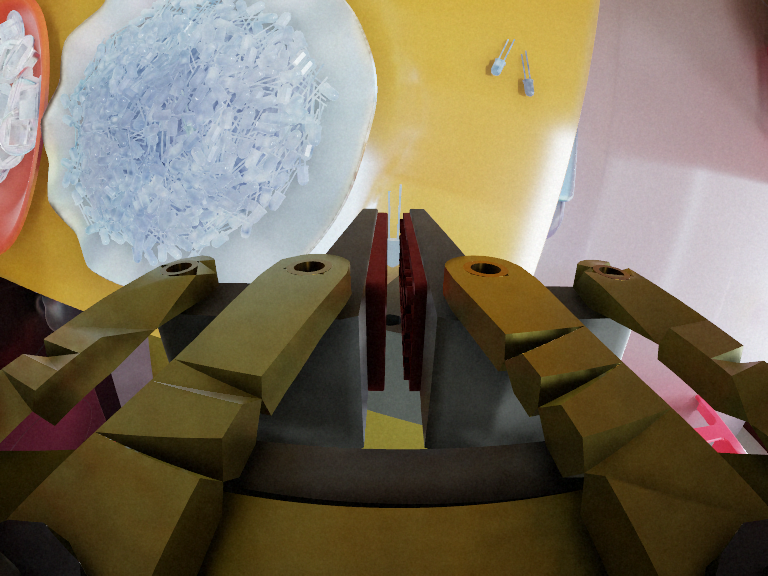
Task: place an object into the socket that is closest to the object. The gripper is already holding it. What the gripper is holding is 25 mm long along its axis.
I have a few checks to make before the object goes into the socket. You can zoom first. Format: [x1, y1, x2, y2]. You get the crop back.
[300, 140, 540, 380]
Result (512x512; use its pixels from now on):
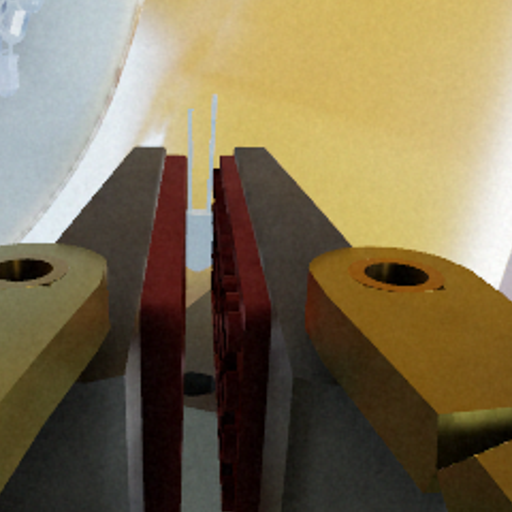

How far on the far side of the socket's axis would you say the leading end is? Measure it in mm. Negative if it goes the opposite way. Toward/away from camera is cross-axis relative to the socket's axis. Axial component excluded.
-6.4

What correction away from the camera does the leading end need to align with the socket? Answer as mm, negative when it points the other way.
6.4

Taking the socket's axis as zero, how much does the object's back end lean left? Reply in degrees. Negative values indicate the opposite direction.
-1

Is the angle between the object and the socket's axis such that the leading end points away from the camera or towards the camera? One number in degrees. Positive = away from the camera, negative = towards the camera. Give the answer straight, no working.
-4

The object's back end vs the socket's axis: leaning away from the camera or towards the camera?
away

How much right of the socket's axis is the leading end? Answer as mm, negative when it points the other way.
0.4

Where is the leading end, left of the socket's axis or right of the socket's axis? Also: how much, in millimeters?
right, 0.4 mm
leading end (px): (196, 270)
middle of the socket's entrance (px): (191, 383)
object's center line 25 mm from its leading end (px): (204, 95)
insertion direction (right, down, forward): [-0.02, 0.94, 0.35]
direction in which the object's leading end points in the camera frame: [-0.04, 0.96, 0.28]
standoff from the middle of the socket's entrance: 21.1 mm
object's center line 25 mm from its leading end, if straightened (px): (201, 96)
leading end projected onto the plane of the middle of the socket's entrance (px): (193, 401)
